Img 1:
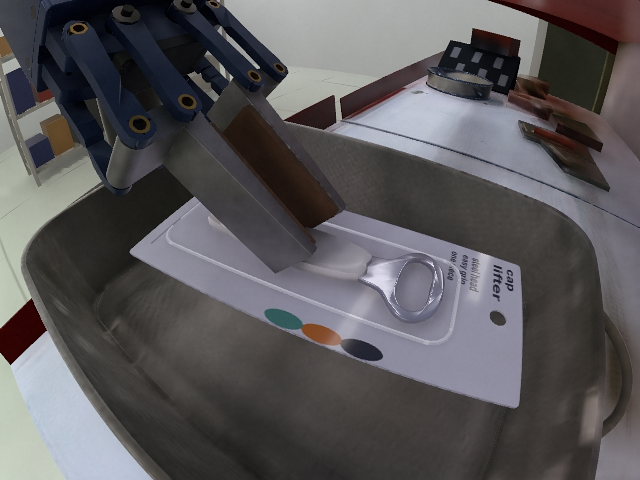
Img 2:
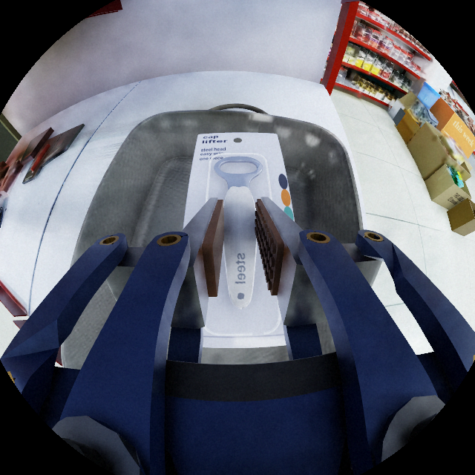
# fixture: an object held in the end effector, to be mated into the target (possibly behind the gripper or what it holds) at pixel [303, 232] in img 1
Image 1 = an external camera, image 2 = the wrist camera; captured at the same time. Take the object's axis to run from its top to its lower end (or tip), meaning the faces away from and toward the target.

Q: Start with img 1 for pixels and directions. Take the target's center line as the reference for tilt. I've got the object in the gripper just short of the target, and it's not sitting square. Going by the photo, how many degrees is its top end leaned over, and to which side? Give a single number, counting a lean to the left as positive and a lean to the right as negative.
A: -2°
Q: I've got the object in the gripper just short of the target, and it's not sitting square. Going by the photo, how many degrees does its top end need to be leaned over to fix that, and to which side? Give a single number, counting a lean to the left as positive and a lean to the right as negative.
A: 2°
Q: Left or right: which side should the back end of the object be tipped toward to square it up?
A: Left
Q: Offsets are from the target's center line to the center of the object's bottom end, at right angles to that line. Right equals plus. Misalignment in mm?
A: 10.7 mm
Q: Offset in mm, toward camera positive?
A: 30.4 mm
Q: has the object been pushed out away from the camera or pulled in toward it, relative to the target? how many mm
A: pulled in toward the camera, 30.4 mm
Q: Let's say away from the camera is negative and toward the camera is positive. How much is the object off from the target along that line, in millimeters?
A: +30.4 mm
